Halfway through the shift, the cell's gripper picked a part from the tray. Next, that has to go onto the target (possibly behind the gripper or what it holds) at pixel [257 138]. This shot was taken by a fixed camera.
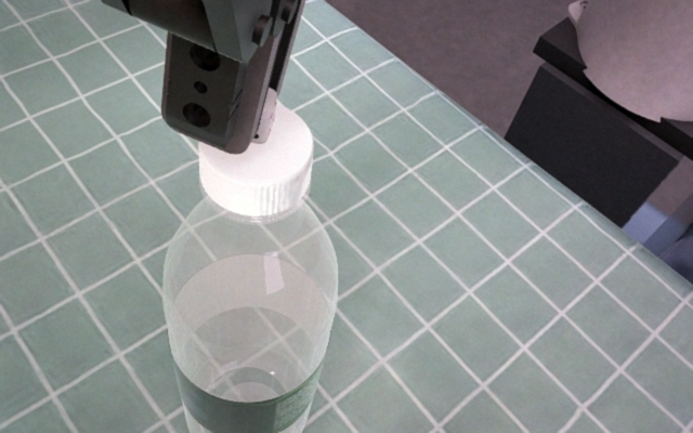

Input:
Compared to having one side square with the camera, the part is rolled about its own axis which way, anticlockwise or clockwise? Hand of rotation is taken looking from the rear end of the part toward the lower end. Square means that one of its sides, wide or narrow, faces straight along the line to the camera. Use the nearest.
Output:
clockwise
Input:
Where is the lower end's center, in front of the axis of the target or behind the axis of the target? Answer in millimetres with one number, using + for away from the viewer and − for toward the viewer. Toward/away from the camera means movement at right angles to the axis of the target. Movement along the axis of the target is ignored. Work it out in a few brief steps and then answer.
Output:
Lower end at (248, 129), target at (257, 138)
Gap along the axis ≈ 3.9 mm
Pushed straight on, it lands at (248, 140)
Its miss has a component of 1.8 px toward the viewer
Scale that way ≈ 2.88 px/mm
Offset = 1.8 / 2.88 = 0.6 mm
Final answer: -0.6
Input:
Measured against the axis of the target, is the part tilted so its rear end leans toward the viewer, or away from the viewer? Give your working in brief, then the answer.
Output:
If it were straight, the part would be seen about 43° from end-on
It's seen about 48° from end-on
Its rear end leans 48 - 43 = 5° away from the viewer, so its lower end points toward the viewer
Final answer: away
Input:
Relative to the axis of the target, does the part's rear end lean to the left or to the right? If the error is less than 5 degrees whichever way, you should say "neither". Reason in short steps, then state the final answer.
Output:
Lower end at (248, 129)
10 mm back along its center line: (251, 98)
If it were straight, that would be at (249, 101)
The difference has a component of 2.0 px to the right
At about 4.17 px/mm, that's 2.0 / 4.17 = 0.5 mm
Its rear end leans asin(0.5 / 10) = 3° that way, so its lower end points to the left
Final answer: neither
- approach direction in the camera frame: [-0.14, 0.57, 0.81]
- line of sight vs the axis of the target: 42 degrees
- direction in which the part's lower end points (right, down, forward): [-0.18, 0.65, 0.74]
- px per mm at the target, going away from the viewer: 2.9
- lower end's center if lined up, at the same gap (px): (257, 128)
